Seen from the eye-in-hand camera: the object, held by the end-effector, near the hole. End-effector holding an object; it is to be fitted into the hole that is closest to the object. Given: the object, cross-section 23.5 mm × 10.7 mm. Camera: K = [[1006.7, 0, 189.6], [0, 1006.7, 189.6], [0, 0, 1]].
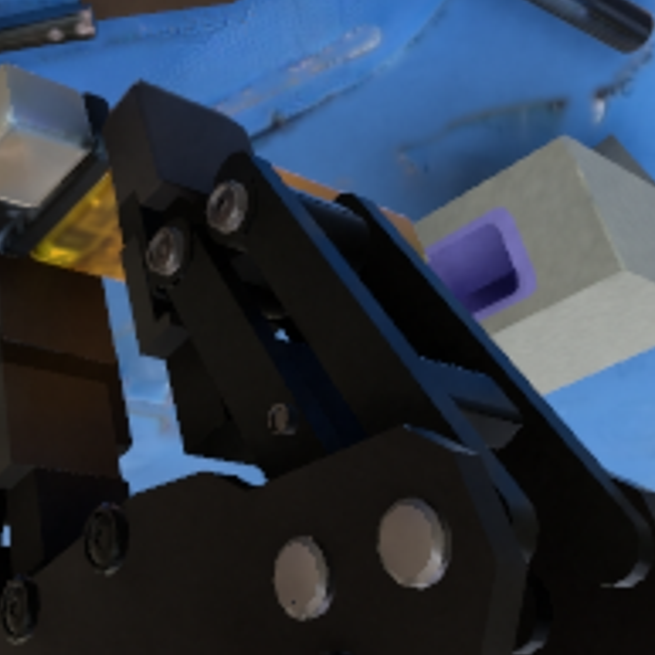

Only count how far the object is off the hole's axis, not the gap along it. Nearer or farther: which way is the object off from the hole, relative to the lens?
Nearer
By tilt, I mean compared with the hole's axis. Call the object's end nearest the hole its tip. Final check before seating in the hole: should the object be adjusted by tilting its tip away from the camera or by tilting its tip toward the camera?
It should be adjusted by tilting its tip 2° away from the camera.
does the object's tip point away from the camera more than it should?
no
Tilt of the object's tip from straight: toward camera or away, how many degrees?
Toward, 2°
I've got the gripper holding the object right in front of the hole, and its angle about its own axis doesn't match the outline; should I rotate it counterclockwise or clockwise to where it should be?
Rotate it 6° clockwise.
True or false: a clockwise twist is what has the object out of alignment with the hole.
False
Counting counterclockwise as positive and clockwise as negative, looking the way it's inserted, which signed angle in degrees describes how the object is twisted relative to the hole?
6°
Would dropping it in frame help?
No
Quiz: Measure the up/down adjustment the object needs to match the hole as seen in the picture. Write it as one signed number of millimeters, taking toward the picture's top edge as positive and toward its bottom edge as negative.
+3 mm
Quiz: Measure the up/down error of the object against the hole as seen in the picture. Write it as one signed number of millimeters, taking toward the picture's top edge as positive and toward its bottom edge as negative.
-3 mm
